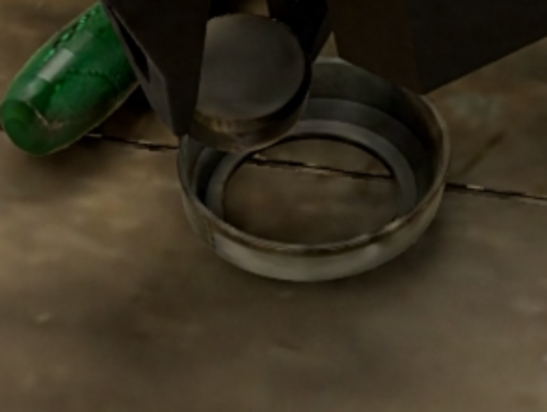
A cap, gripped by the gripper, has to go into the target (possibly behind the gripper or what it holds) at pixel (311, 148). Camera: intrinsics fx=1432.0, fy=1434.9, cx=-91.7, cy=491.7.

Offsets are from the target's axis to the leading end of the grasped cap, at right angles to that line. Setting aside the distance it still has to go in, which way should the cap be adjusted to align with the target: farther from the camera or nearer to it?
Nearer
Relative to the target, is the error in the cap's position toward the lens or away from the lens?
Away from the lens
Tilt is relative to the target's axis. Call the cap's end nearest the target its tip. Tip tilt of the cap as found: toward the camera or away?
As found, the tip is tilted 13° away from the camera.
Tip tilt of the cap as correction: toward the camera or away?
As correction, the tip should be tilted 13° toward the camera.
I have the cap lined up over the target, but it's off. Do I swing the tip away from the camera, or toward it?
Toward the camera.
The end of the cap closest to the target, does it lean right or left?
It leans left.
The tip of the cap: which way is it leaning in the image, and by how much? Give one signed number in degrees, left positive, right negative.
4°
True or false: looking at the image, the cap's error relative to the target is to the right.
False
